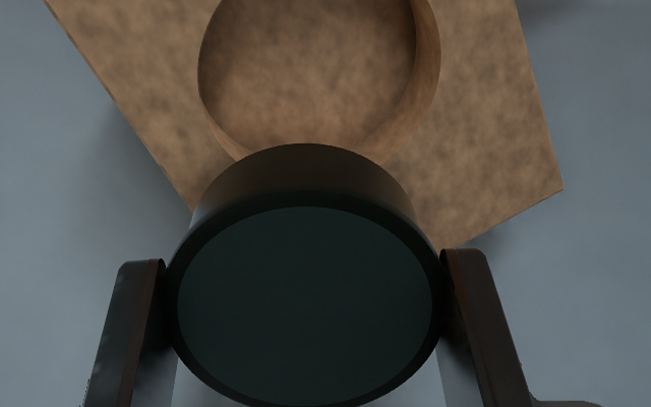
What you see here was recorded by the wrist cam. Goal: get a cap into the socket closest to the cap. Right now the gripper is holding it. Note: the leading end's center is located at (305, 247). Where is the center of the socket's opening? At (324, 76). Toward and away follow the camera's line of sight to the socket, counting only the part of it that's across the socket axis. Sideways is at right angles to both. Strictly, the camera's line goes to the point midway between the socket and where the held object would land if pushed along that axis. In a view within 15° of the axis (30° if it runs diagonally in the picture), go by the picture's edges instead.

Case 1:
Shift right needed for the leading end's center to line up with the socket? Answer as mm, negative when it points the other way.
18.5

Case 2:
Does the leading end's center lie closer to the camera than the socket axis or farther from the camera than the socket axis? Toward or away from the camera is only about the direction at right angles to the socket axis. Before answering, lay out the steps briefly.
Leading end at (305, 247), socket at (324, 76)
Gap along the axis ≈ 7.0 mm
Pushed straight in, it lands at (297, 228)
Its miss has a component of 118.5 px farther from the camera
Scale that way ≈ 4.69 px/mm
Offset = 118.5 / 4.69 = 25.3 mm
Final answer: Farther

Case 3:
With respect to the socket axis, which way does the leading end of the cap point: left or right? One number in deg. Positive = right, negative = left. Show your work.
Leading end at (305, 247)
20 mm back along its center line: (305, 316)
If it were straight, that would be at (333, 313)
The difference has a component of 25.4 px left
At about 6.12 px/mm, that's 25.4 / 6.12 = 4.2 mm
Its rear end leans asin(4.2 / 20) = 12° that way, so its leading end points right
Final answer: 12
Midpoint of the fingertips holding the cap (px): (304, 279)
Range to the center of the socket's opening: 11.5 cm
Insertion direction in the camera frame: [-0.26, -0.48, 0.84]
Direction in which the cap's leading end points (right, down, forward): [-0.03, -0.50, 0.87]
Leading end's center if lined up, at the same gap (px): (335, 89)
